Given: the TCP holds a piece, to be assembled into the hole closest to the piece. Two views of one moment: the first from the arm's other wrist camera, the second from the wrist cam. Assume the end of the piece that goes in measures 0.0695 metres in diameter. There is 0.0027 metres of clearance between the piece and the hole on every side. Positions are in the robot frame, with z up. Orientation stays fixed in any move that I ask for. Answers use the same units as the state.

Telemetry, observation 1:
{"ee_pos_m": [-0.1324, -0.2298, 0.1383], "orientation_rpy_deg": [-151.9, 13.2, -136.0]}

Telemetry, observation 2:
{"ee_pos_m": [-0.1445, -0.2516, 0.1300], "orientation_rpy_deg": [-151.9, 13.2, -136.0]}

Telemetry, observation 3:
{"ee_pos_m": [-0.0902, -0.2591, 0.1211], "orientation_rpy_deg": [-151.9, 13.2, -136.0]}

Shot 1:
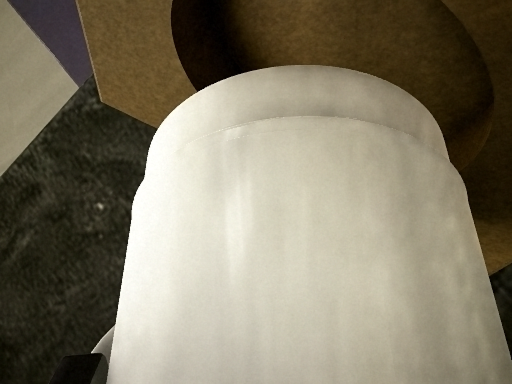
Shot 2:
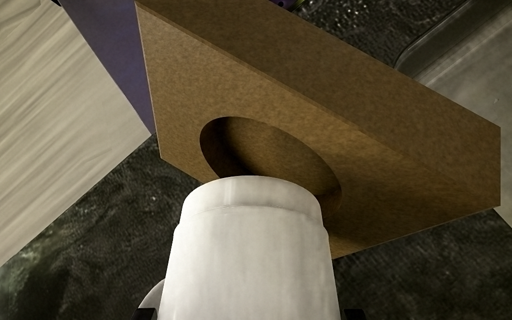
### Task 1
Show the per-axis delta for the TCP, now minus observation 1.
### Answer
[0.0422, -0.0293, -0.0172]
